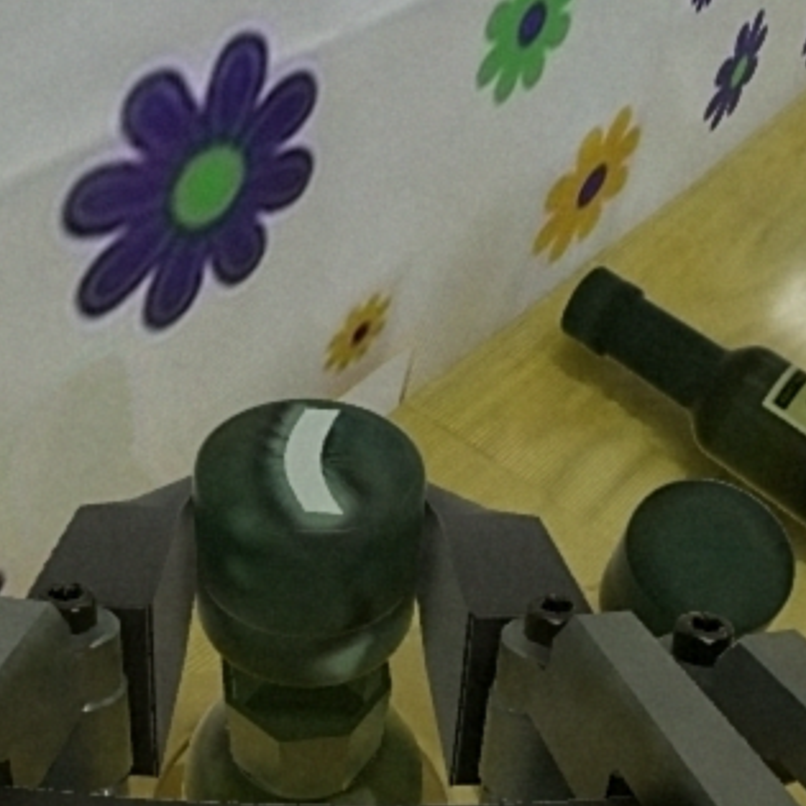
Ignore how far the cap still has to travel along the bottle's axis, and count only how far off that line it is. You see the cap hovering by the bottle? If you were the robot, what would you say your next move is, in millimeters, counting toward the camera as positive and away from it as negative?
+6.3 mm
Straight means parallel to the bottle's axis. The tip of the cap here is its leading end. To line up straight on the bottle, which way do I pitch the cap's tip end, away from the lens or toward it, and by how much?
Away from the lens, 14.9°
